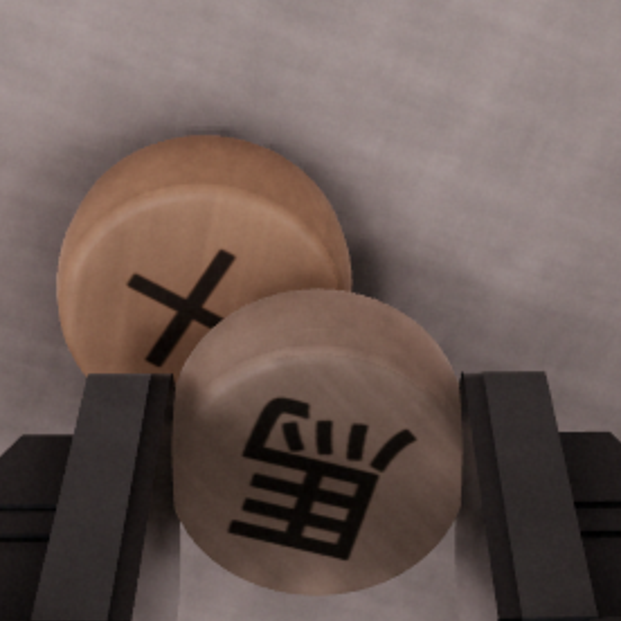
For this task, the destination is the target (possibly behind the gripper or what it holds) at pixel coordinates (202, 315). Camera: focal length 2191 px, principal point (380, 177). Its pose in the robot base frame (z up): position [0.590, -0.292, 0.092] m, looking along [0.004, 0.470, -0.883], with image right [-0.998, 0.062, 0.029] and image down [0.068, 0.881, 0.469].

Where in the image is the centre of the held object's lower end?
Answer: (317, 408)

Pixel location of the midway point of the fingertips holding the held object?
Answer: (316, 516)

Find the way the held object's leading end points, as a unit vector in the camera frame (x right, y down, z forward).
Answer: [-0.03, -0.46, 0.89]

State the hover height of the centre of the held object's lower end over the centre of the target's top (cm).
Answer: 0.30 cm

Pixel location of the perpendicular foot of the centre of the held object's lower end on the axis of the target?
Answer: (200, 334)

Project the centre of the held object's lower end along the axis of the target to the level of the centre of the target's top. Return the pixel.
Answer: (317, 389)

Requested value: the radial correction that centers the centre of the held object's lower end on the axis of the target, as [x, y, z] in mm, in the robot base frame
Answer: [9.1, -8.1, 0.0]

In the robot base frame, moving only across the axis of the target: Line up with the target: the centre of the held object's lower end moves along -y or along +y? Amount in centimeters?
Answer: -y, 0.81 cm

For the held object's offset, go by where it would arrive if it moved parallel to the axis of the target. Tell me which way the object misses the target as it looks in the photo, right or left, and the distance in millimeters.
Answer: Right, 10.0 millimeters

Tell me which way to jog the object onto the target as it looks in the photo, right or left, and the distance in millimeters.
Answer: Left, 10.0 millimeters

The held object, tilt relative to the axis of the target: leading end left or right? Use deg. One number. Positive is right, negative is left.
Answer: 0.2

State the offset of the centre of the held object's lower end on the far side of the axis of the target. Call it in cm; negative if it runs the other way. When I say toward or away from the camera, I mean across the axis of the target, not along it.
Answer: 0.70

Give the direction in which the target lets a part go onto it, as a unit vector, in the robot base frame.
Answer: [0.00, 0.00, -1.00]

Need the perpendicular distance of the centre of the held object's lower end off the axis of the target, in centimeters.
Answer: 1.22 cm
